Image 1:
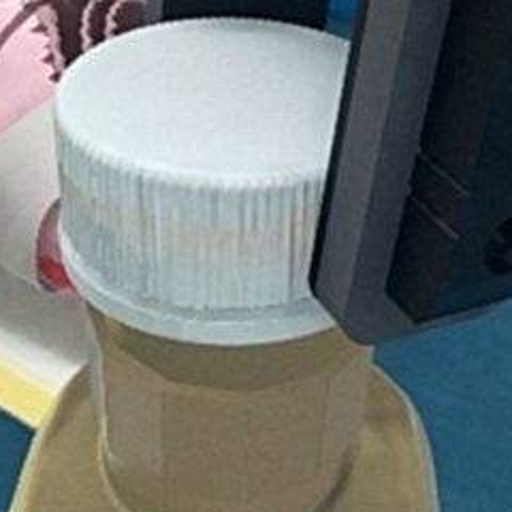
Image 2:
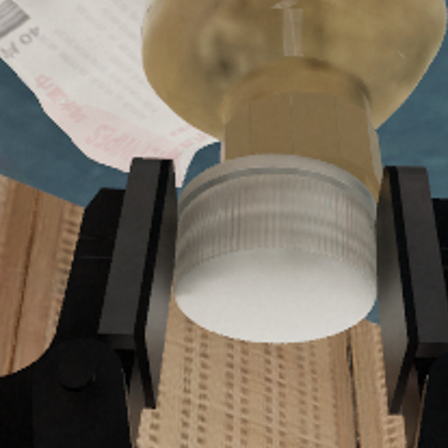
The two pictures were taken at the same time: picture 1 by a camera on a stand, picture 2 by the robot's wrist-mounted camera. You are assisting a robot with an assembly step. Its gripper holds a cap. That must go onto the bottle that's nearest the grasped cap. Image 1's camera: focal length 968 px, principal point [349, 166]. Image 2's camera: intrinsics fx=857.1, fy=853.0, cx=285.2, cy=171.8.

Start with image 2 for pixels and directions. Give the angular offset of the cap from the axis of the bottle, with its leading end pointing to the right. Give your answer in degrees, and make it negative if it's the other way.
3
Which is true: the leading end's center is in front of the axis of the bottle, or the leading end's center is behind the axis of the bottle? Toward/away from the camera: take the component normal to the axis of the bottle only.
in front
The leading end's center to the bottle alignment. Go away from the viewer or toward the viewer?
away
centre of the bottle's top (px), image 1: [236, 290]
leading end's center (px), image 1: [234, 231]
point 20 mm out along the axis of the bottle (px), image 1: [243, 138]
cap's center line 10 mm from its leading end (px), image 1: [235, 155]
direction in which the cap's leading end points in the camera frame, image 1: [-0.07, 0.85, 0.53]
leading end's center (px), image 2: [276, 214]
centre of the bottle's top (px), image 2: [302, 204]
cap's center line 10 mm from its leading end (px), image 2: [275, 259]
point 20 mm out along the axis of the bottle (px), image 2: [308, 295]
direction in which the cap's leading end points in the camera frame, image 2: [0.01, -0.80, 0.60]
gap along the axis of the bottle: 3.7 mm
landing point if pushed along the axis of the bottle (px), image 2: [275, 198]
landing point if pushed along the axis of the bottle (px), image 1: [233, 256]
